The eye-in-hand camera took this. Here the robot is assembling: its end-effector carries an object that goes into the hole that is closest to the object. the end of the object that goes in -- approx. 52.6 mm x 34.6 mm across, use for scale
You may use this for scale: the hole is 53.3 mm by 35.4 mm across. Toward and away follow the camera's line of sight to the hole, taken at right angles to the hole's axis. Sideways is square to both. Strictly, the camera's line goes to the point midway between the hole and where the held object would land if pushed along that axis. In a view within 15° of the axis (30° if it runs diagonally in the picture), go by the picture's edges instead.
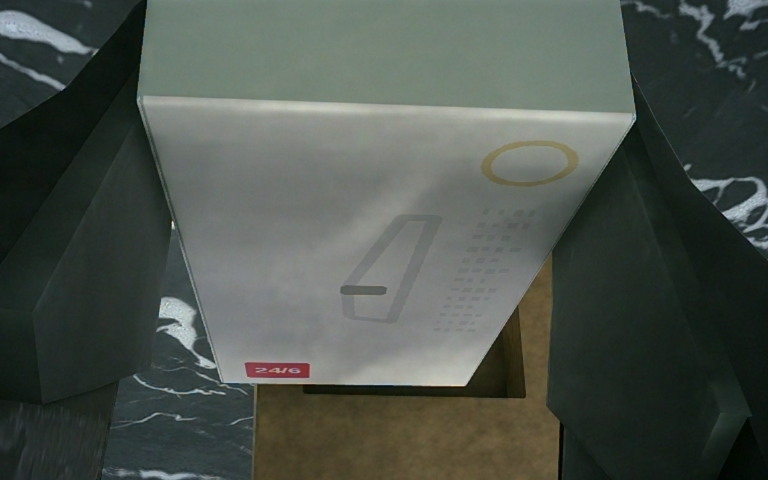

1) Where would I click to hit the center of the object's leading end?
(345, 308)

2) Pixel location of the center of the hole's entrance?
(413, 324)

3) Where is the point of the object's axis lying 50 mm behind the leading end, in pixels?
(357, 211)

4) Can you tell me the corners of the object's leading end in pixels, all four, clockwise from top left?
(229, 234), (459, 239), (466, 386), (220, 384)

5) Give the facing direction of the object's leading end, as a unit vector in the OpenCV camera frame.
[-0.08, 0.40, 0.91]

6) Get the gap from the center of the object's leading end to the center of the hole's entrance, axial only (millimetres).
17 mm

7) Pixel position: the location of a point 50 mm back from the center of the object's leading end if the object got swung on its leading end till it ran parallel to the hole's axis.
(376, 209)

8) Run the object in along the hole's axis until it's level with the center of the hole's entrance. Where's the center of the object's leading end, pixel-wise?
(337, 333)

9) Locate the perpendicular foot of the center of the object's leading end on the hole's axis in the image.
(427, 299)

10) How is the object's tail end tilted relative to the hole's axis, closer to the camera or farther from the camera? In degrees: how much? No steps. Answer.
closer, 2 deg

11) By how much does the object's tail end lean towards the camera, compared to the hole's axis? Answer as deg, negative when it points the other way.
2

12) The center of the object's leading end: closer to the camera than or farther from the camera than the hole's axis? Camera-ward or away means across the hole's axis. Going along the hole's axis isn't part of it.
closer

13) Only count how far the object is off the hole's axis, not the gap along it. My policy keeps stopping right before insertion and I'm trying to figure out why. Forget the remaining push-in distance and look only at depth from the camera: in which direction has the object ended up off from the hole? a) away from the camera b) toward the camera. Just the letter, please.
b

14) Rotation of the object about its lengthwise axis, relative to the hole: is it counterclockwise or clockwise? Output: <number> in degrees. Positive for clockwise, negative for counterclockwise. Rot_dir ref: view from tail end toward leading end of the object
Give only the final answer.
0
